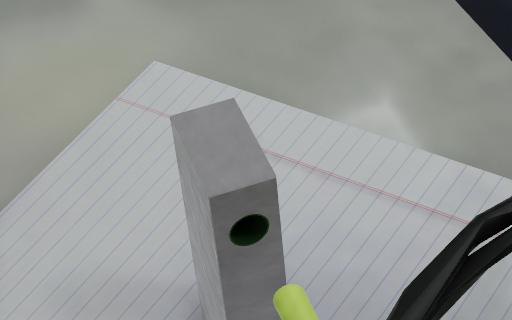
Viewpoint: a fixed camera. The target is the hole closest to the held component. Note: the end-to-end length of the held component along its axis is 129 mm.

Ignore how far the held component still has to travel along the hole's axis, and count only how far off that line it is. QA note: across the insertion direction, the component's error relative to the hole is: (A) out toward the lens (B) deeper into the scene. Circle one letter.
A
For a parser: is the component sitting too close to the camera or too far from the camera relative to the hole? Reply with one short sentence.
It is too close to the camera.
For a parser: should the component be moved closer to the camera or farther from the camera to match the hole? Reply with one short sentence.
It should be moved farther from the camera.
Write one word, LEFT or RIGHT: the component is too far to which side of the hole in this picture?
RIGHT
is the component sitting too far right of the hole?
yes
